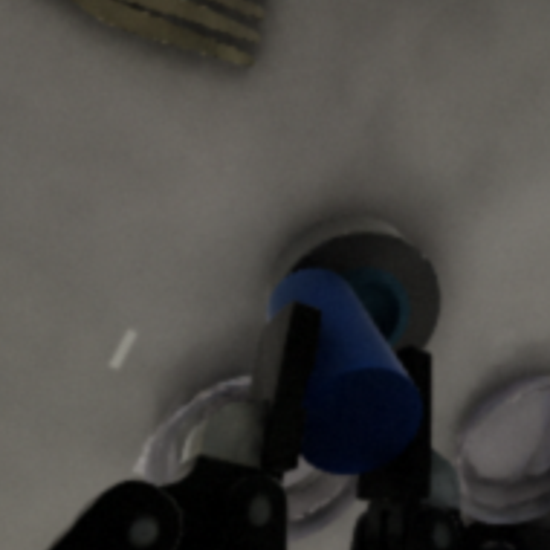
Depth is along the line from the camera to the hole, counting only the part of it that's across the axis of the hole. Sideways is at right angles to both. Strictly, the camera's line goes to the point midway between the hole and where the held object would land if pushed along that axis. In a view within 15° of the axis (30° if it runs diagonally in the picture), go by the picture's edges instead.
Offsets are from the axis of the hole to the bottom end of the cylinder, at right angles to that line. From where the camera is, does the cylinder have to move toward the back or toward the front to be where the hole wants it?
back
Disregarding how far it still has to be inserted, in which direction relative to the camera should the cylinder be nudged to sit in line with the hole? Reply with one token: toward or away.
away
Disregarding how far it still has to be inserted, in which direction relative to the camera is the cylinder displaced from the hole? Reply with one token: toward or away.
toward
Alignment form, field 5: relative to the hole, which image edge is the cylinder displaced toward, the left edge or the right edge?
Left edge
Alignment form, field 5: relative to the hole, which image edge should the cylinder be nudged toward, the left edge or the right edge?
Right edge
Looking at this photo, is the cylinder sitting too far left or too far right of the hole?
It's sitting too far left.
